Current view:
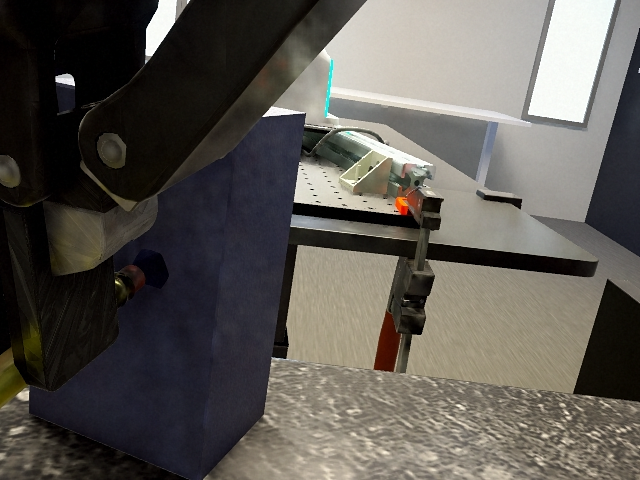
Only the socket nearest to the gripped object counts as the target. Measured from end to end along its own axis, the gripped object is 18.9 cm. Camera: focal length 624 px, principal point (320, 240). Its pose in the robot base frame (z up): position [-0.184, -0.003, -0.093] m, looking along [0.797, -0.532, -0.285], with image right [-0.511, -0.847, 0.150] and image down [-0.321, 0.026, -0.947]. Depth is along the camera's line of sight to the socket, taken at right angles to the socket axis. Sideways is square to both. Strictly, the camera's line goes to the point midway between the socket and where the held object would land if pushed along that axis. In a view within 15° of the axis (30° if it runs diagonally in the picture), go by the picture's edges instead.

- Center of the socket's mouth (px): (150, 270)
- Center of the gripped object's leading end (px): (135, 275)
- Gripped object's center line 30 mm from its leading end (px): (47, 343)
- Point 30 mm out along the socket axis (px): (58, 309)
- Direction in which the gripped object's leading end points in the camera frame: [0.33, -0.40, 0.86]
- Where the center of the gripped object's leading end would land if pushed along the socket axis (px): (145, 271)
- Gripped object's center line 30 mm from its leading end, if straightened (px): (38, 316)
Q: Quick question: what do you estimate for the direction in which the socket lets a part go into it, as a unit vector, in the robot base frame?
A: [0.61, -0.79, 0.00]
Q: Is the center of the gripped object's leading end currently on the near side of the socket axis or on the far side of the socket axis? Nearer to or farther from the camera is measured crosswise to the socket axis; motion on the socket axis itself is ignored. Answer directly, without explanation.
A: Far side
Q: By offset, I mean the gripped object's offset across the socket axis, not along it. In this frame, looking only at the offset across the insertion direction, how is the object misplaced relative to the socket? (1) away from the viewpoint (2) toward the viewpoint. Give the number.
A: 1
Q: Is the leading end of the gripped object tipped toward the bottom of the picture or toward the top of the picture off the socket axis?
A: Up
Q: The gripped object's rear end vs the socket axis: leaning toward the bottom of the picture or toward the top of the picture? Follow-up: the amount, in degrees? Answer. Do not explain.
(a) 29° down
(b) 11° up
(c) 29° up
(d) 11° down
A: d
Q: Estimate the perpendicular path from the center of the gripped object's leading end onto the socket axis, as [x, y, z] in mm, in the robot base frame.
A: [-1.1, -0.9, 0.6]
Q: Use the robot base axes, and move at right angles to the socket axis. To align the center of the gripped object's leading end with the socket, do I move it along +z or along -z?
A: +z
